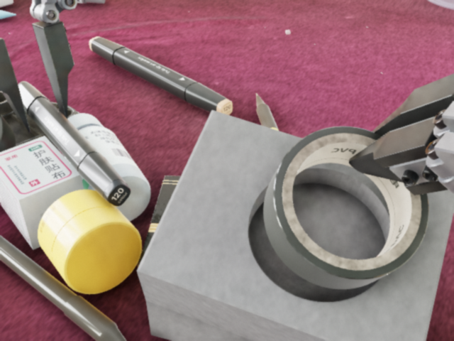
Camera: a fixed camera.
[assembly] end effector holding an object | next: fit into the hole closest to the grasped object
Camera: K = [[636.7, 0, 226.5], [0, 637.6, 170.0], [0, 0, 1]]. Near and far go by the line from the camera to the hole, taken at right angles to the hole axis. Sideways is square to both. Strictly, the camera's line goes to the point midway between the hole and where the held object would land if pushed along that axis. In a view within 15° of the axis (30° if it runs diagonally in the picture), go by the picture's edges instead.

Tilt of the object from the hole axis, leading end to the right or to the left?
Left
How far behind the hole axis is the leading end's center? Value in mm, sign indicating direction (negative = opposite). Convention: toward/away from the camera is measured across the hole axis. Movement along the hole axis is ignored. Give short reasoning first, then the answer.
Leading end at (335, 215), hole at (320, 231)
Gap along the axis ≈ 8.3 mm
Pushed straight in, it lands at (332, 224)
Its miss has a component of 10.1 px away from the viewer
Scale that way ≈ 2.26 px/mm
Offset = 10.1 / 2.26 = 4.5 mm
So: 4.5
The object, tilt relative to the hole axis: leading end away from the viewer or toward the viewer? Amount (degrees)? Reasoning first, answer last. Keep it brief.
Leading end at (335, 215)
20 mm back along its center line: (351, 200)
If it were straight, that would be at (344, 191)
The difference has a component of 5.5 px toward the viewer
At about 2.42 px/mm, that's 5.5 / 2.42 = 2.3 mm
Its back end leans asin(2.3 / 20) = 7° that way, so its leading end points away from the viewer
So: Away, 7°
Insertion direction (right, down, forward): [-0.01, 0.49, 0.87]
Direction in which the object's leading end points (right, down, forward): [-0.12, 0.34, 0.93]
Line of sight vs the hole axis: 26°
